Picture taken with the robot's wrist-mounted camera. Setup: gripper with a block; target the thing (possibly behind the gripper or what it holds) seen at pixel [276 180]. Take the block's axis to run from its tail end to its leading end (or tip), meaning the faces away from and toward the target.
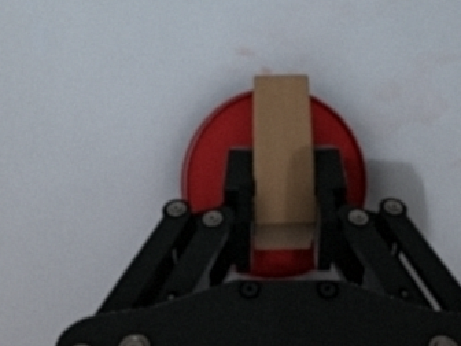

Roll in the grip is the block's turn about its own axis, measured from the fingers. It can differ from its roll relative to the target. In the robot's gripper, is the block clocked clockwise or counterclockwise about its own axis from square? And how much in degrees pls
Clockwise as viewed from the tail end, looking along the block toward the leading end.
1° counterclockwise
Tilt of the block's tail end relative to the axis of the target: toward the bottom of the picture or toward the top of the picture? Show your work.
Leading end at (280, 177)
20 mm back along its center line: (282, 155)
If it were straight, that would be at (288, 177)
The difference has a component of 22.1 px toward the top of the picture
At about 3.48 px/mm, that's 22.1 / 3.48 = 6.4 mm
Its tail end leans asin(6.4 / 20) = 19° that way, so its leading end points toward the bottom of the picture
Answer: Up
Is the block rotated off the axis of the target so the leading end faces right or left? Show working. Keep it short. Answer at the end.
Leading end at (280, 177)
20 mm back along its center line: (282, 155)
If it were straight, that would be at (288, 177)
The difference has a component of 5.7 px left
At about 3.36 px/mm, that's 5.7 / 3.36 = 1.7 mm
Its tail end leans asin(1.7 / 20) = 5° that way, so its leading end points right
Answer: Right
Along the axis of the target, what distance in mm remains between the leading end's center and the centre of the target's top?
Can't tell exactly from nearly end-on: roughly 0 to 12 mm. A look from the side would help.
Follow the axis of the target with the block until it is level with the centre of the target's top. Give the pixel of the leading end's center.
(277, 177)
